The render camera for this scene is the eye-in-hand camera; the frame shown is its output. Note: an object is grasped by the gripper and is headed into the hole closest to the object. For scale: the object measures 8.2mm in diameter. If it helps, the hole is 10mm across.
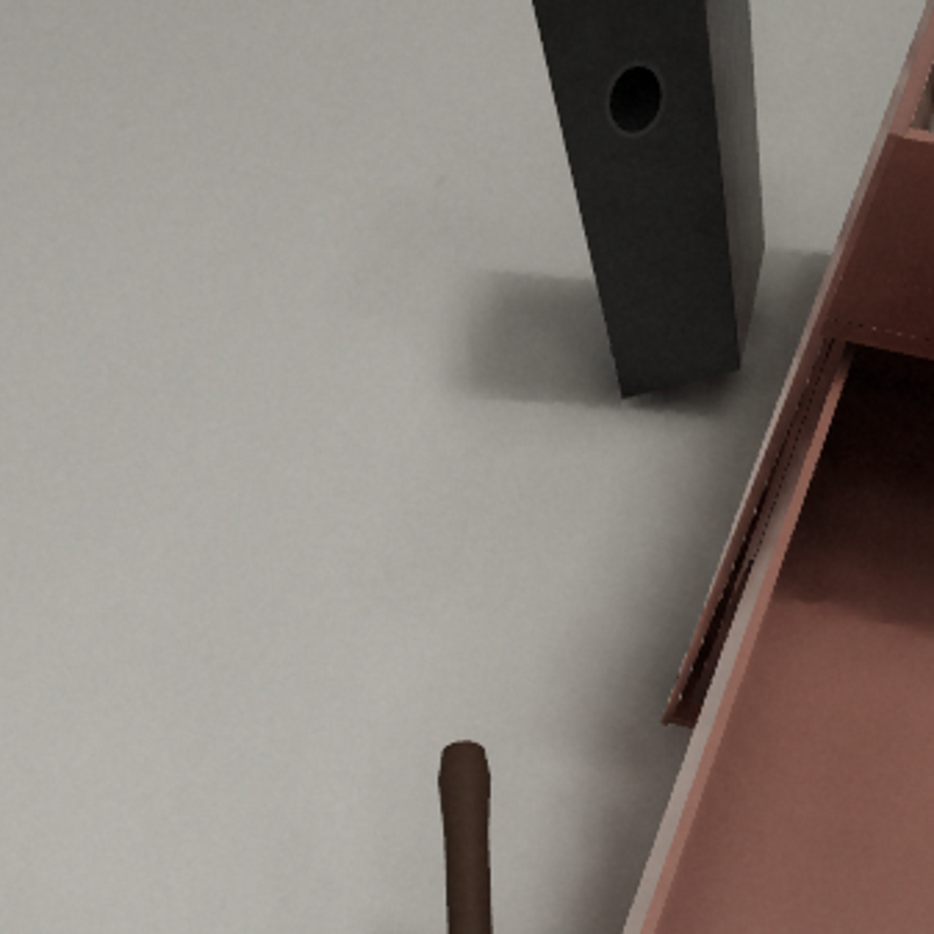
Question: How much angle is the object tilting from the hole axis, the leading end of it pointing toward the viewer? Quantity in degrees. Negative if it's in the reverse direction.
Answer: 1
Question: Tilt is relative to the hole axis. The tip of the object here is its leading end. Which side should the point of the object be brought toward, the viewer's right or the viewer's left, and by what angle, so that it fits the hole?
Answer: The viewer's right, 15°
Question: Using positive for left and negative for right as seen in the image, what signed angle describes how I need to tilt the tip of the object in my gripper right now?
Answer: -15°
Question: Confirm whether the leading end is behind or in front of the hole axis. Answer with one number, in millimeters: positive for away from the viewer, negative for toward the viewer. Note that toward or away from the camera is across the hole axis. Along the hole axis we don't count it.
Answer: -2
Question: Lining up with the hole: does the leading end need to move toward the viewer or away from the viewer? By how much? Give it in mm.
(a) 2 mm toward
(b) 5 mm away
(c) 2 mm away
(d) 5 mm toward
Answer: c
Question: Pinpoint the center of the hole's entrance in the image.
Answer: [635, 100]
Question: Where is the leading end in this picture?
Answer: [463, 752]
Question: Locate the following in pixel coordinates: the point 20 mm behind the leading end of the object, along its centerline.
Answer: [467, 872]
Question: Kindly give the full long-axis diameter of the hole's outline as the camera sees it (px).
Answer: 67 px
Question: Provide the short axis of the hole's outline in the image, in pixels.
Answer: 50 px
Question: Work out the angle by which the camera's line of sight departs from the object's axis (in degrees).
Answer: 61 degrees
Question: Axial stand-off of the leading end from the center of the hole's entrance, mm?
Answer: 151 mm
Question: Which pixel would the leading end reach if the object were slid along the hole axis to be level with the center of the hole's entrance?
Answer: [637, 89]
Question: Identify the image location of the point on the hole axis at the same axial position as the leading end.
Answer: [463, 757]
